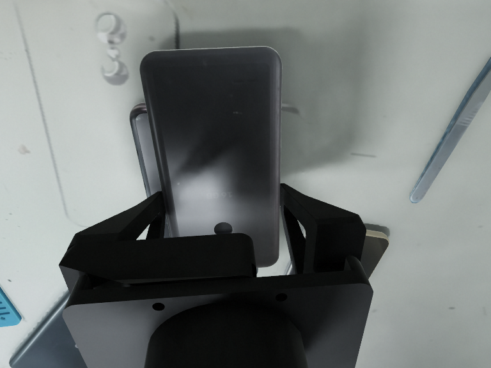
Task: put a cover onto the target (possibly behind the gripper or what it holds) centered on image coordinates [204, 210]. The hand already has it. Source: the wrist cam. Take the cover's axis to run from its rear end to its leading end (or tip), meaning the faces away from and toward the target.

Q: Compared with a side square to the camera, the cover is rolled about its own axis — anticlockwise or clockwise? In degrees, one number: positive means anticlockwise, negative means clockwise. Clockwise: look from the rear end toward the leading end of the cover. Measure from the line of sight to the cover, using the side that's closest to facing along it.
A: 3
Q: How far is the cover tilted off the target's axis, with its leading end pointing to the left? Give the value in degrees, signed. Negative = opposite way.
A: -1
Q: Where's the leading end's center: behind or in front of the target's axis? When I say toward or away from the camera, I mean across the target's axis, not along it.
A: In front
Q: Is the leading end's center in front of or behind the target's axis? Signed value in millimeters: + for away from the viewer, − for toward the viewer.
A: -30
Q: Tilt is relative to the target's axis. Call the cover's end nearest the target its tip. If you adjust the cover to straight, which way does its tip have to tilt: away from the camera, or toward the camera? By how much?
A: Toward the camera, 4 degrees
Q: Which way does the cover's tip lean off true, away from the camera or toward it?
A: Away
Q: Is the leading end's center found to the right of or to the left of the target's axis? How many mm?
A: Right, 10 mm
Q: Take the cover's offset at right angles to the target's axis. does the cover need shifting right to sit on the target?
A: no
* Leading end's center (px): [220, 176]
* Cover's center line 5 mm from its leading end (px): [220, 180]
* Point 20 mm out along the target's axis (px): [204, 230]
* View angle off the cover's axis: 29°
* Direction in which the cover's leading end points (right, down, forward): [-0.07, -0.50, 0.86]
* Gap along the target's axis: 6 mm
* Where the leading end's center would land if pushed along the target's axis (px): [220, 171]
